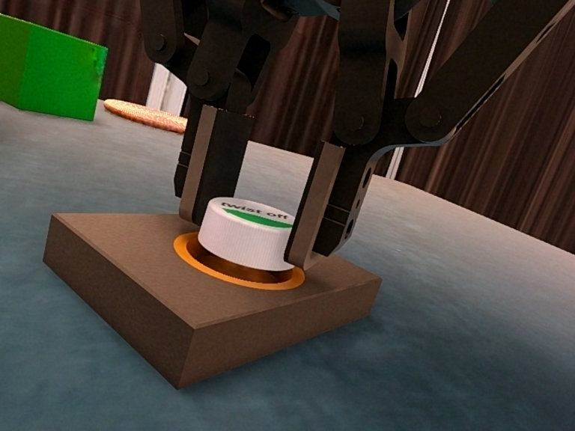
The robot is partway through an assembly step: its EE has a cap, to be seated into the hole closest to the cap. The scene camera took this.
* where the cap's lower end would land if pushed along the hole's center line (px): (245, 257)
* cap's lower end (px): (248, 248)
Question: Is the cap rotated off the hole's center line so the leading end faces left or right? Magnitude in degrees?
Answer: right, 1°
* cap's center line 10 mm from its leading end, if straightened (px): (256, 220)
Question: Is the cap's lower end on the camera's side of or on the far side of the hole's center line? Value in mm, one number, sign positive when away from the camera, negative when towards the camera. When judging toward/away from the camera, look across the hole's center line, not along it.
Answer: 2
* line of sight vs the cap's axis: 72°
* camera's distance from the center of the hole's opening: 14.6 cm
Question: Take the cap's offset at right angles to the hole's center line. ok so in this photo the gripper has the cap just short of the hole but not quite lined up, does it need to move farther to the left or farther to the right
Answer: farther to the left
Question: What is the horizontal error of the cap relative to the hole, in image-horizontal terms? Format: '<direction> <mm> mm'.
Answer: right 1 mm
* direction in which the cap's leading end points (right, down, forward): [-0.28, 0.93, 0.22]
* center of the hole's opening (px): (240, 257)
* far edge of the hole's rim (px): (245, 242)
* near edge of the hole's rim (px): (234, 277)
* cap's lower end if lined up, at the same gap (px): (243, 248)
